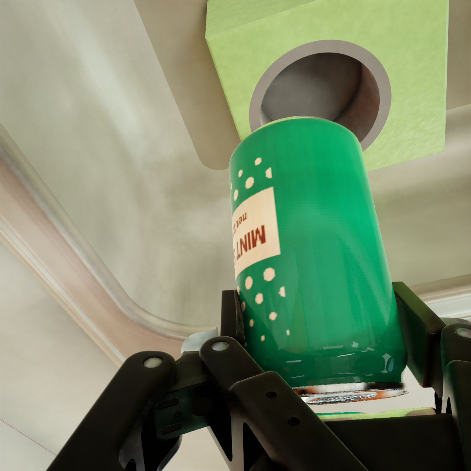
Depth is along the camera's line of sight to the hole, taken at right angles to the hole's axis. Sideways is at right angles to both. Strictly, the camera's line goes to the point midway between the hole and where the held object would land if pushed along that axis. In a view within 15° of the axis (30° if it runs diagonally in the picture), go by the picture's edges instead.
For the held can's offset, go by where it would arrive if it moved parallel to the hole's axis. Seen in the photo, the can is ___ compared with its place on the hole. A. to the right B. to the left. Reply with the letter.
B

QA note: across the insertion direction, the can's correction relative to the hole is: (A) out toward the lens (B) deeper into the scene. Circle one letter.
B

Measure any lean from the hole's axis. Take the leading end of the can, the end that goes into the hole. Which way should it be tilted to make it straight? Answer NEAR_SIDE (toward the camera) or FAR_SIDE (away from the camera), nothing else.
FAR_SIDE

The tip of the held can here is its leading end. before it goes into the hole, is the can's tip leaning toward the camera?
yes

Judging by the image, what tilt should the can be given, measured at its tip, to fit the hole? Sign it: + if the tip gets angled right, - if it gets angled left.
-6°

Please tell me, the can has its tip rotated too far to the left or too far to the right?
Too far to the right.

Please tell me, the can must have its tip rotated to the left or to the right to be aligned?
To the left.
